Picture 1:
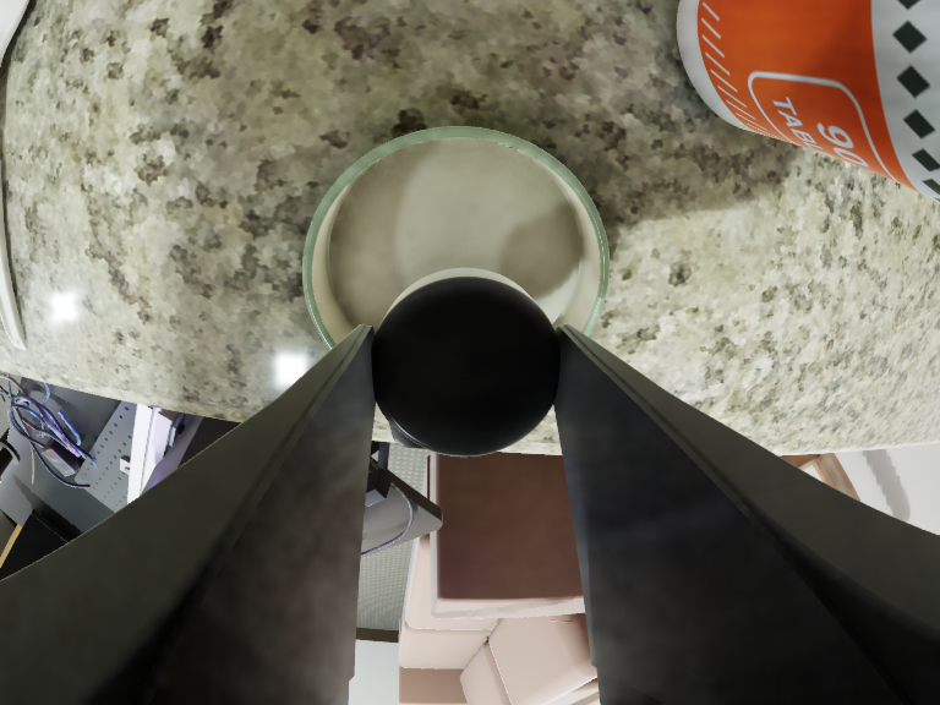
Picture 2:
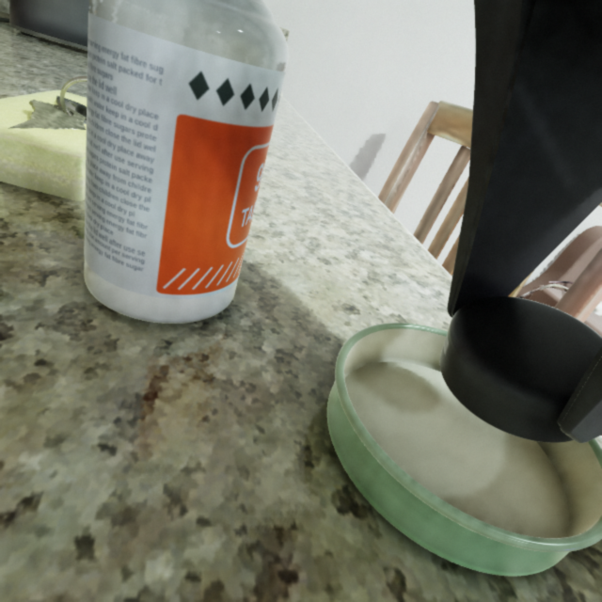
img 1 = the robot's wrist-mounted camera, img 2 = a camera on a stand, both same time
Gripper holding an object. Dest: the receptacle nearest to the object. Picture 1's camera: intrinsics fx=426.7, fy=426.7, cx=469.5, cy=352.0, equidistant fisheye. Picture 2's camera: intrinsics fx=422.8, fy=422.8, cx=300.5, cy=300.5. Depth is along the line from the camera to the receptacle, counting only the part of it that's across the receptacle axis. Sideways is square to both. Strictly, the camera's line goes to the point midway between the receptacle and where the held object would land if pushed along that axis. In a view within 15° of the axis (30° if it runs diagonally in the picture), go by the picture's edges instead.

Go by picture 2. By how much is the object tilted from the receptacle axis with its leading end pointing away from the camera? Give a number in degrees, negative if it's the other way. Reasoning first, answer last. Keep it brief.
If it were straight, the object would be seen about 63° from end-on
It's seen about 51° from end-on
Its rear end leans 63 - 51 = 12° towards the camera, so its leading end points away from the camera
Answer: 12
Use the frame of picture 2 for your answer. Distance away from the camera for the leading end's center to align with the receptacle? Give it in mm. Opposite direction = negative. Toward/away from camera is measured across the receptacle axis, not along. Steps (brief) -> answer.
Picture 2: leading end at (515, 379), receptacle at (470, 404)
Picture 1: leading end at (464, 353), receptacle at (458, 289)
Let g be the gap along the axis, d the offset away from picture 2's camera, and s the offset to the right in picture 2
s ≈ 5.4 mm
In picture 2 it looks 12.4 mm out along the axis: 0.85 g + 0.53 d - 0.01 s = 12.4
In picture 1 it looks 14.8 mm out along the axis: 0.44 g + 0.81 d + 0.38 s = 14.8
Solving: g = 7.3 mm, d = 11.8 mm
Answer: -11.8
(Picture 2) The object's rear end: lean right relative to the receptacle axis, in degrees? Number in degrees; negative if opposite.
-6
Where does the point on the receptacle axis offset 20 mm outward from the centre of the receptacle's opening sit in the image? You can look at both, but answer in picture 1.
(462, 335)
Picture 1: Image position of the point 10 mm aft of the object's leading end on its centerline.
(466, 370)
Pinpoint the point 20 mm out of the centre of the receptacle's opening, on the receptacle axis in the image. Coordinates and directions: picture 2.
(508, 346)
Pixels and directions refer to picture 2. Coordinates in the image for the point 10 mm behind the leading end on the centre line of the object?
(528, 352)
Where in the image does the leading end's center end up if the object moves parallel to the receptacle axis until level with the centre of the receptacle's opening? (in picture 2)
(501, 398)
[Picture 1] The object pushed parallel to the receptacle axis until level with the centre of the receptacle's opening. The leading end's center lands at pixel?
(462, 336)
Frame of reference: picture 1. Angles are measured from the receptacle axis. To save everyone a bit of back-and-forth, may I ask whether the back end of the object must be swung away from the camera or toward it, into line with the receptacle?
Away
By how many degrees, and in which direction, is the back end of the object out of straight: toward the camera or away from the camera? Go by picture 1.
14°, toward the camera
